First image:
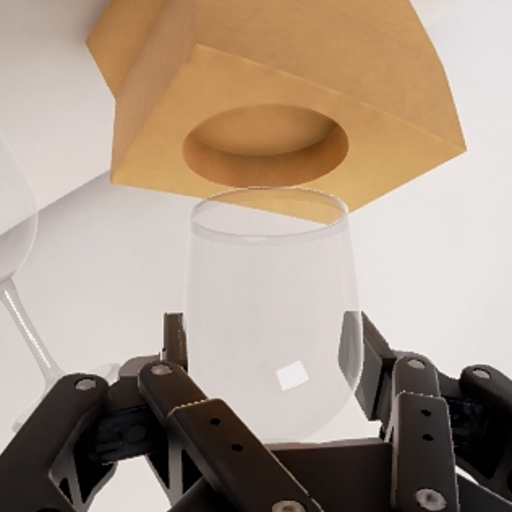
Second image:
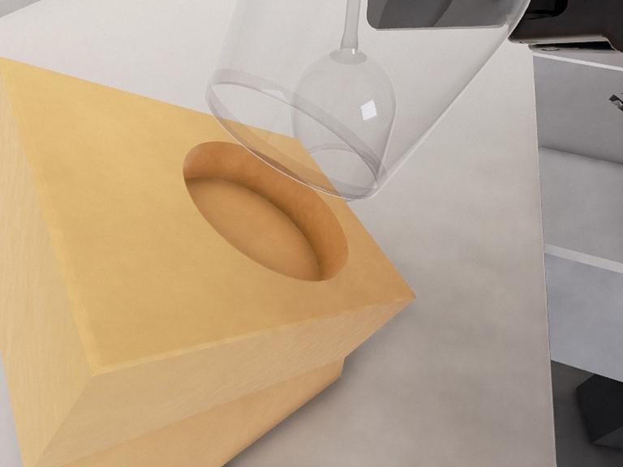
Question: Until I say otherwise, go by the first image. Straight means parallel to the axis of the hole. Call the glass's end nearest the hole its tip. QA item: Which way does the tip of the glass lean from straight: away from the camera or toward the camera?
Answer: The tip leans 6° toward the camera.
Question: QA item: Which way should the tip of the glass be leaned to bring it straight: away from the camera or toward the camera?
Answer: The tip should be leaned 6° away from the camera.
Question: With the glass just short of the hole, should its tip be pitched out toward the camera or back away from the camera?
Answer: Back away from the camera
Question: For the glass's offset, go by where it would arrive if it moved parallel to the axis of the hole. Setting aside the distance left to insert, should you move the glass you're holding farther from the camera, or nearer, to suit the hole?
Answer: Nearer
